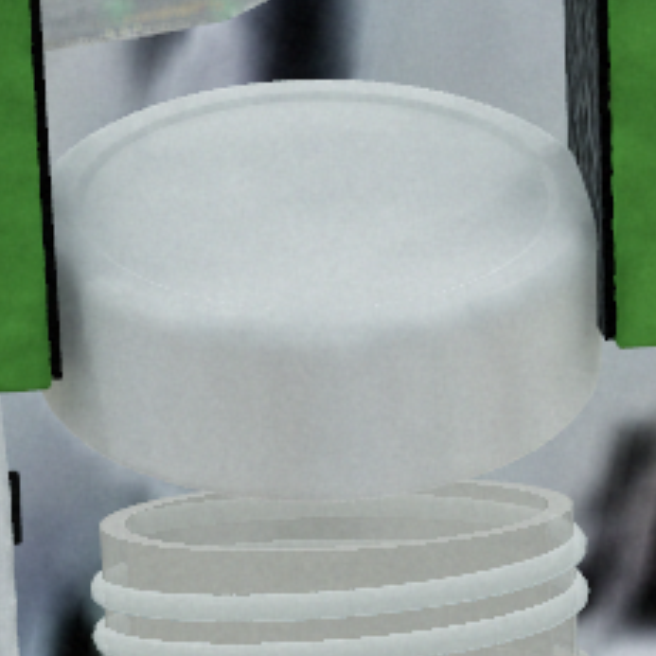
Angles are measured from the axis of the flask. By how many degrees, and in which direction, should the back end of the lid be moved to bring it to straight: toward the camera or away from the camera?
21°, away from the camera
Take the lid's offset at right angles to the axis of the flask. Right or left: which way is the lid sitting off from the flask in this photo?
left
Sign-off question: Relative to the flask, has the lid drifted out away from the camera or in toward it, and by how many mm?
Out away from the camera, 5.2 mm
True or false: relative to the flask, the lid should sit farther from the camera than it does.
False
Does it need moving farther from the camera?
No.
